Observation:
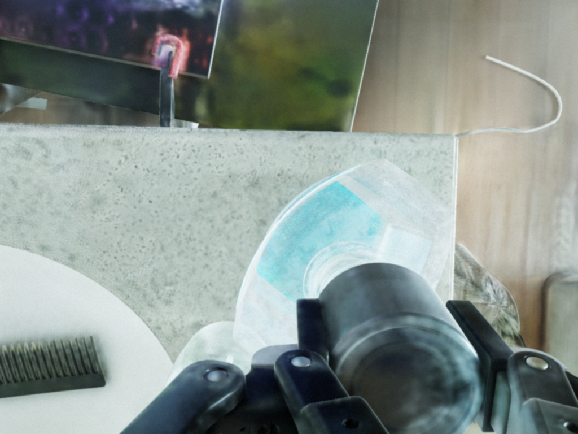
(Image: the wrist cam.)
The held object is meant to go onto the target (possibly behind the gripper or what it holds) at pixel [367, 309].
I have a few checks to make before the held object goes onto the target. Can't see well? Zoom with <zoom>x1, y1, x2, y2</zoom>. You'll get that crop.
<zoom>300, 224, 510, 434</zoom>
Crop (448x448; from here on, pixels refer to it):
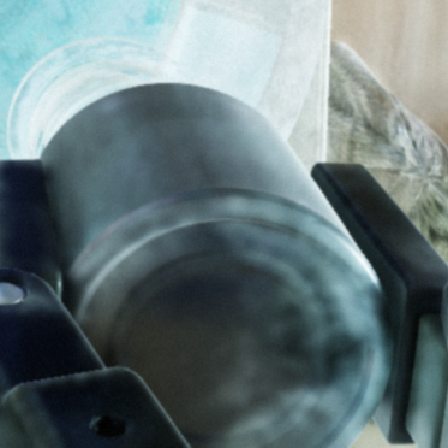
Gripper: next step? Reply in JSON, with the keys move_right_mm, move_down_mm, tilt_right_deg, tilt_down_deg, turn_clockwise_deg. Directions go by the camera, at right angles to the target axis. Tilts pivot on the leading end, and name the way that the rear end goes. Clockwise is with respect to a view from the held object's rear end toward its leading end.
{"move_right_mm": -0.1, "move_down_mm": 0.3, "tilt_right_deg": 1, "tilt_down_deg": -9, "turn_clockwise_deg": 0}
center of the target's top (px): (143, 183)
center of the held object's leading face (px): (165, 211)
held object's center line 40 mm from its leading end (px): (221, 348)
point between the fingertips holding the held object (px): (168, 215)
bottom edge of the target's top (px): (143, 284)
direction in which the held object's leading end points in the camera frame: [0.00, -0.21, 0.98]
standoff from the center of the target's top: 20.0 mm
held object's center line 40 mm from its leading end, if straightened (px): (228, 298)
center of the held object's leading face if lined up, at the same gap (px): (165, 213)
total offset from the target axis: 0.3 mm
